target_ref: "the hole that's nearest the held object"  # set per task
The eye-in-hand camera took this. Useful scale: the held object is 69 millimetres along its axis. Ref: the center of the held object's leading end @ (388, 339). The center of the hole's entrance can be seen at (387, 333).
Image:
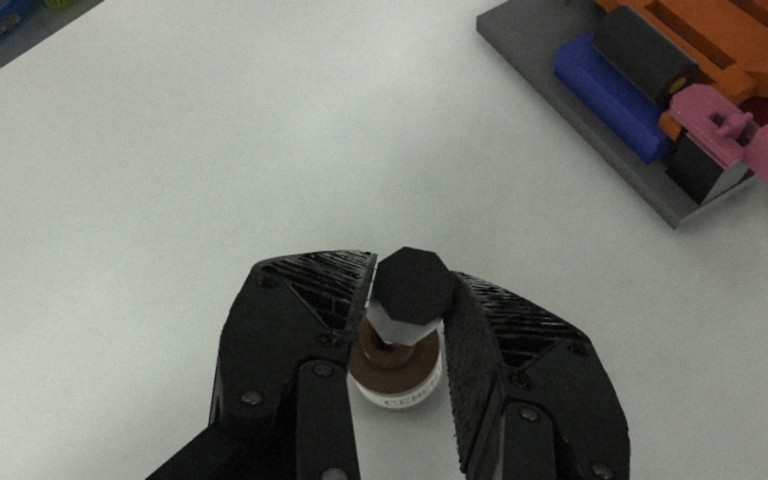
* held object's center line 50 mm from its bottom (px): (405, 304)
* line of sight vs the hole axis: 20°
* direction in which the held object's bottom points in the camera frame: [-0.10, 0.37, 0.92]
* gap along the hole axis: 0.8 mm
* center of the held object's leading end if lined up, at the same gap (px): (386, 333)
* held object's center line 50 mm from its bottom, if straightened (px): (371, 288)
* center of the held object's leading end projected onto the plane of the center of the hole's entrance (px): (388, 340)
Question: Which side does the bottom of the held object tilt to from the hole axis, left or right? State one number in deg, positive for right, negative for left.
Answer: -10
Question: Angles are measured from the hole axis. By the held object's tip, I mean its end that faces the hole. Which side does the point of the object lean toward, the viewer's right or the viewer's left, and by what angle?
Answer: The viewer's left, 10°
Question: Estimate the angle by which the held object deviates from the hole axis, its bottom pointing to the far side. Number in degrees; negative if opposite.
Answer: 9
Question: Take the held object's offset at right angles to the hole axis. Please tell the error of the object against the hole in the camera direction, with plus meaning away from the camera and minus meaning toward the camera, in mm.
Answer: -2.6 mm
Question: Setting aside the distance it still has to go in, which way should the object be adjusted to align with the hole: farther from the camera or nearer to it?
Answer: Farther
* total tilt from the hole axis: 13°
